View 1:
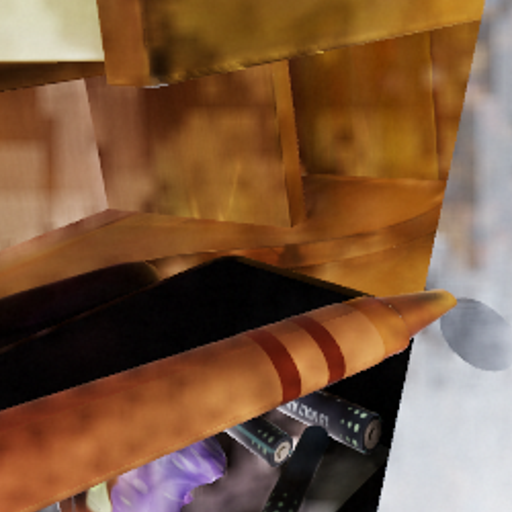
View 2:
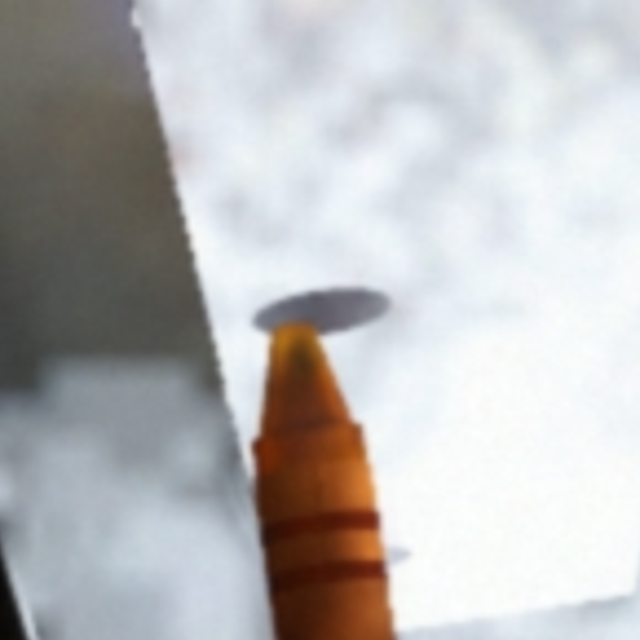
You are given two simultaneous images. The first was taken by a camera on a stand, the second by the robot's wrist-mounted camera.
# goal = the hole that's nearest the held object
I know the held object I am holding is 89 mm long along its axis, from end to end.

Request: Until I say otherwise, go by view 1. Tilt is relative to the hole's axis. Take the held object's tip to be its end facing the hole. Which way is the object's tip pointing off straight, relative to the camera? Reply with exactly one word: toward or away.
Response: toward

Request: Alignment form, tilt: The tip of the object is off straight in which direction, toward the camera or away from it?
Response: The tip is off straight by 6° toward the camera.

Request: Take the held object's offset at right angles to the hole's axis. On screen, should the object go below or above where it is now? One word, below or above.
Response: below

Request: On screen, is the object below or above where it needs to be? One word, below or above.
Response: above

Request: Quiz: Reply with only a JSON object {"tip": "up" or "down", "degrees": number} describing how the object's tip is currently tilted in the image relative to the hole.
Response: {"tip": "up", "degrees": 12}

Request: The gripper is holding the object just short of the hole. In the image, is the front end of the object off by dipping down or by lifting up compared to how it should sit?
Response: up

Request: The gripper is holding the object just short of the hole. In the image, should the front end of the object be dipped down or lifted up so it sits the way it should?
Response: down

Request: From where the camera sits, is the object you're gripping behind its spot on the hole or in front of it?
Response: Behind
